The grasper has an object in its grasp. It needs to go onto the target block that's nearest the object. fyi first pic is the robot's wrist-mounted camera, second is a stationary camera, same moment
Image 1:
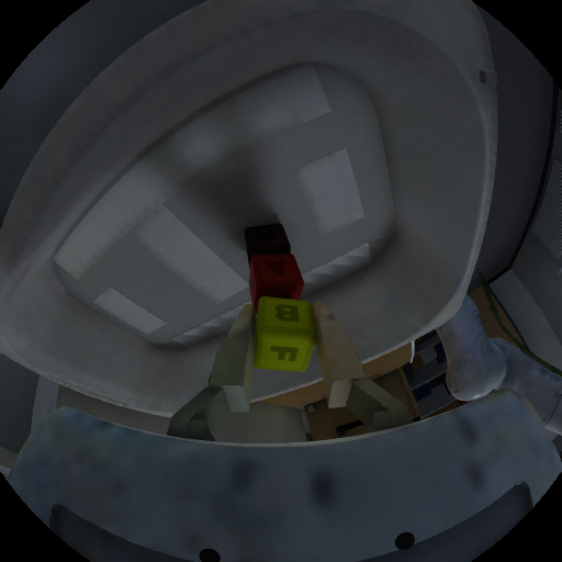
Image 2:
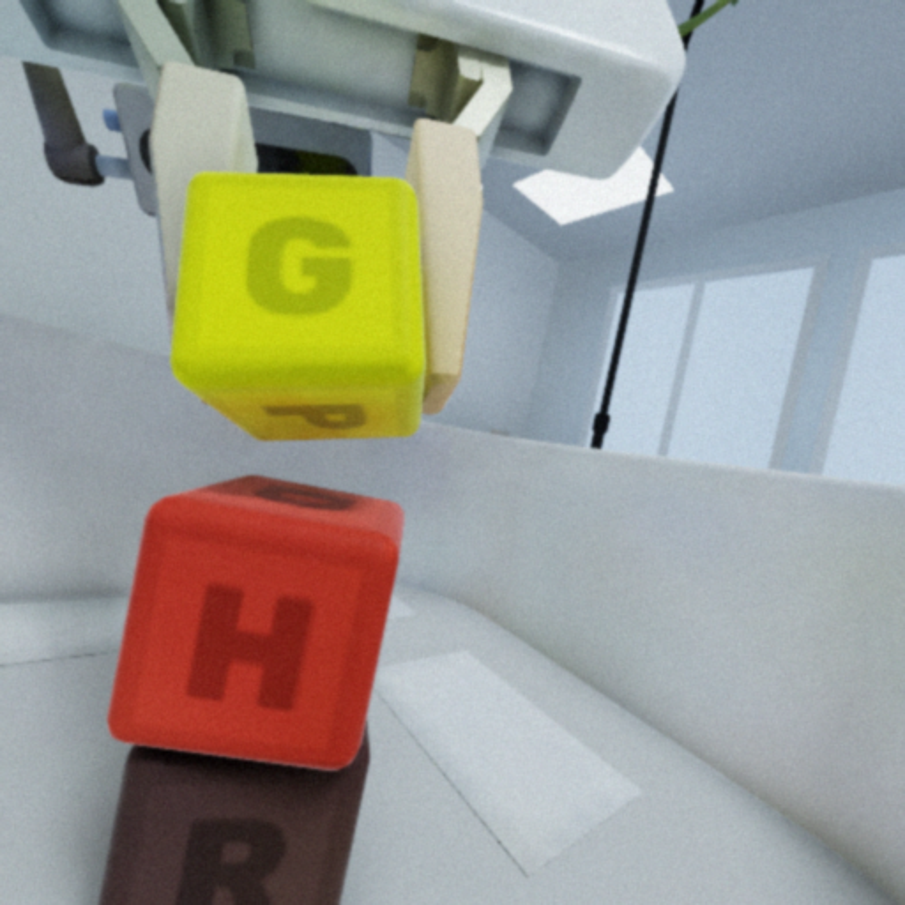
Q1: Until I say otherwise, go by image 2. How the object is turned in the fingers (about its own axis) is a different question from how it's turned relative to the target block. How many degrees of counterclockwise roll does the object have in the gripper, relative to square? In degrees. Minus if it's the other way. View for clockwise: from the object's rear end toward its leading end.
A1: -9.6
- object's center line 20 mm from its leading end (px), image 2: [323, 312]
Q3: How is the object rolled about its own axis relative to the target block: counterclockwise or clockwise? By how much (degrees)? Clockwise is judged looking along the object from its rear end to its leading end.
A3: 0.4° clockwise
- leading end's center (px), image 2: [322, 418]
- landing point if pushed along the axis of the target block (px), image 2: [306, 498]
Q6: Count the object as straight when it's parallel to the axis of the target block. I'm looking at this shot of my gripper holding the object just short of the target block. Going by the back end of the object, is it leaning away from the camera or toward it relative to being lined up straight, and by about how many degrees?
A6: Away from the camera, 18.6°
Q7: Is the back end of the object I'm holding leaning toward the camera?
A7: No.
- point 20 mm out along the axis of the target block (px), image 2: [330, 383]
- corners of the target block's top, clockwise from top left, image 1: [258, 287], [304, 285], [295, 312], [255, 315]
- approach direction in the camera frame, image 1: [-0.21, -0.73, 0.65]
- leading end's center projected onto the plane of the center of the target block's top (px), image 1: [278, 301]
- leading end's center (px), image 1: [282, 317]
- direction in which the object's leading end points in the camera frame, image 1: [-0.01, -0.50, 0.86]
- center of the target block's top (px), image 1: [278, 301]
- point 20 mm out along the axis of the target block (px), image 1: [284, 324]
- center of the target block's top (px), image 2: [307, 498]
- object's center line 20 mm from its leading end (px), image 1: [283, 337]
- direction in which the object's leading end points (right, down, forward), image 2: [0.06, 0.97, -0.22]
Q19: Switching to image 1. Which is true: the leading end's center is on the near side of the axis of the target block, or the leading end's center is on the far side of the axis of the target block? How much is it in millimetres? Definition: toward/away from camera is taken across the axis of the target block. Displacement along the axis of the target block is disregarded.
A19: 0.1 mm to the near side
